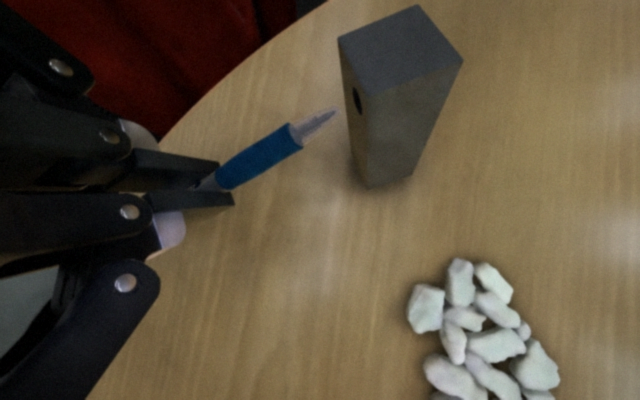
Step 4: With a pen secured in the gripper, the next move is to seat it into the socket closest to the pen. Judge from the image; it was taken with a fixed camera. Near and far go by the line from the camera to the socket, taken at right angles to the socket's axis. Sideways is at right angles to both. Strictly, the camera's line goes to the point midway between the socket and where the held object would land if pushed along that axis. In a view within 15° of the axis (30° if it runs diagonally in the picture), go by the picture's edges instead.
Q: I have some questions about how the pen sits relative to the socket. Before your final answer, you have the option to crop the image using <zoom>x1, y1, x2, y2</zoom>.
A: <zoom>250, 30, 390, 170</zoom>
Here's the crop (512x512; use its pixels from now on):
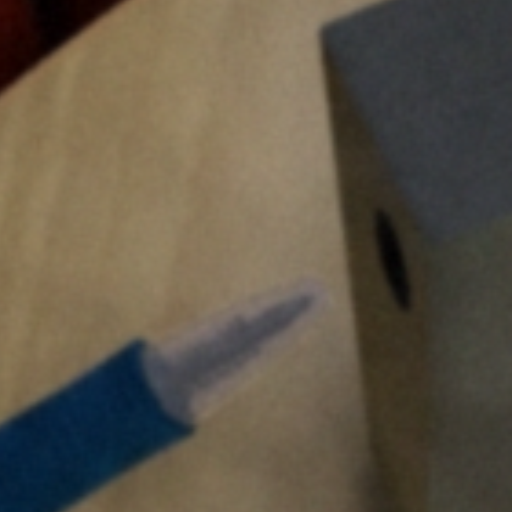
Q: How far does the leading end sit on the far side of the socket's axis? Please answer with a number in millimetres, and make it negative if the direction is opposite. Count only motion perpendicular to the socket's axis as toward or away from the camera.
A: 0
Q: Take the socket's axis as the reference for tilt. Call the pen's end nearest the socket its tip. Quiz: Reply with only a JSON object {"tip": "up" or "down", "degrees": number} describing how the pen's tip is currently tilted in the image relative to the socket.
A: {"tip": "up", "degrees": 11}
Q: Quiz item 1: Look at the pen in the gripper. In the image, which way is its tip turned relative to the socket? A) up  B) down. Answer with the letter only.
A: A
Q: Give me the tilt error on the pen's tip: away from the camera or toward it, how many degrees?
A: Toward the camera, 16°
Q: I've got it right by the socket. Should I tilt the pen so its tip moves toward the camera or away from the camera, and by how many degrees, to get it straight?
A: Tip away from the camera, 16°
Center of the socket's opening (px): x=392, y=261
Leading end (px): x=325, y=289
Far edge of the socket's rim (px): x=382, y=265
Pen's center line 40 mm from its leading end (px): x=14, y=483
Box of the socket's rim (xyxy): [374, 206, 410, 313]
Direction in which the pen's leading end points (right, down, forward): [0.84, -0.38, -0.39]
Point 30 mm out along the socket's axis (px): x=90, y=378
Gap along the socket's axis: 7 mm
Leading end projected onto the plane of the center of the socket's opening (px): x=392, y=263
